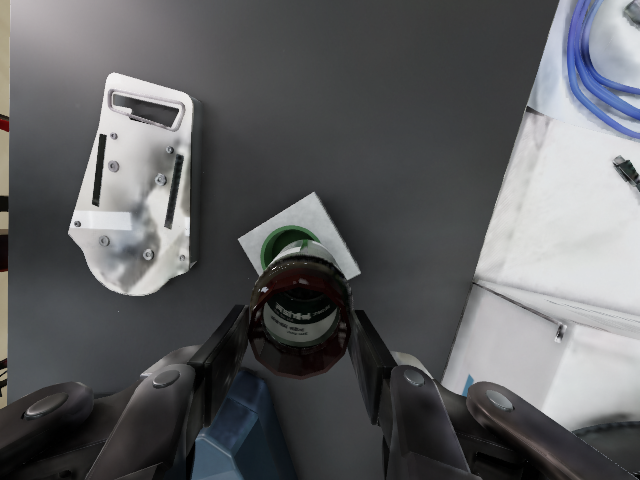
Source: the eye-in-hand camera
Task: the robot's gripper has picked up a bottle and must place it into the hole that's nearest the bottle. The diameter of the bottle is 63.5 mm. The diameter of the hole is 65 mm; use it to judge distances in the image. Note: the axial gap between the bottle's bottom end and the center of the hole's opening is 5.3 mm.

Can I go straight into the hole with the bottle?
Not yet. Swing the bottle's back end 10° left, pivoting on its leading end. Move the bottle 16.3 mm left and 9.3 mm up in the image. Then push it straight in.
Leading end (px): (305, 268)
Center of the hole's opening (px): (292, 258)
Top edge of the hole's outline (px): (291, 229)
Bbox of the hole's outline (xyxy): [263, 229, 321, 287]
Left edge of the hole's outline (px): (263, 257)
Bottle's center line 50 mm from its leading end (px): (304, 285)
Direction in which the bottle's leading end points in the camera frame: [-0.05, -0.12, 0.99]
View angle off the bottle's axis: 15°
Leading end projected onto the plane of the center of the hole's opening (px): (306, 267)
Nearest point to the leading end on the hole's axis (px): (290, 259)
